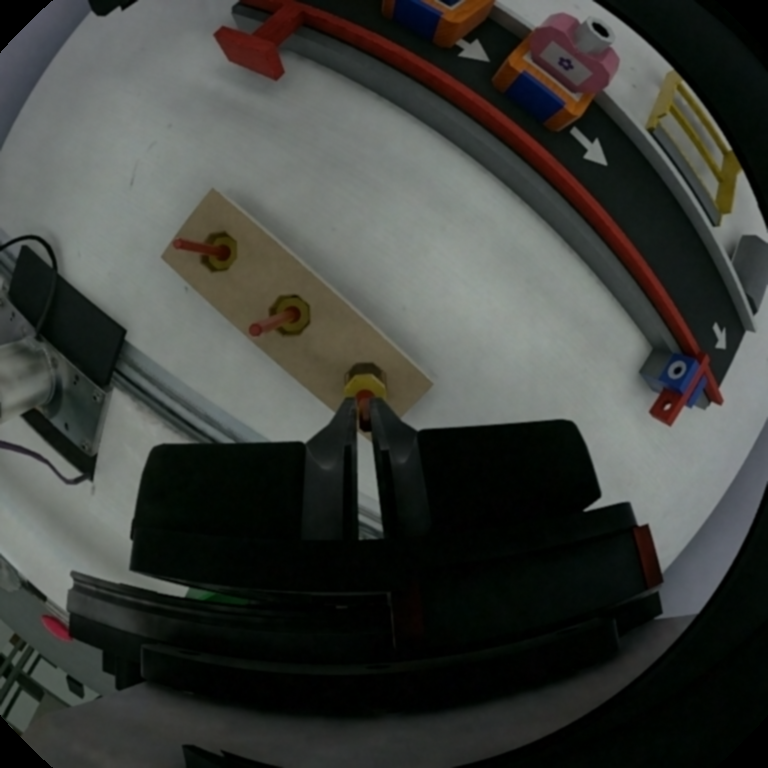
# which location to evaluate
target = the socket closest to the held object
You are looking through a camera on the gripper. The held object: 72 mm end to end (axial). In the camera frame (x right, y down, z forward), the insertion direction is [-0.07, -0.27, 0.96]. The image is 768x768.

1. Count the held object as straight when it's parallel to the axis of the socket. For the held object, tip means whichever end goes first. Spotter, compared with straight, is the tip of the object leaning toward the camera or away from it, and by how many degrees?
Away from the camera, 4°
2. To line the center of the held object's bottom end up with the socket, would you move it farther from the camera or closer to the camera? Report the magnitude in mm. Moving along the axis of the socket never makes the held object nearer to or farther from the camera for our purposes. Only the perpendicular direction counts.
Farther, 1 mm
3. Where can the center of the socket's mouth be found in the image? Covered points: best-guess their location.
[365, 382]
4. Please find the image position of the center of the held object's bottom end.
[364, 386]
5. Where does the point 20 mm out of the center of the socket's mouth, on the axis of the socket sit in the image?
[366, 391]
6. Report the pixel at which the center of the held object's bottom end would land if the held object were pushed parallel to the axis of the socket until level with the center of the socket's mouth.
[364, 381]
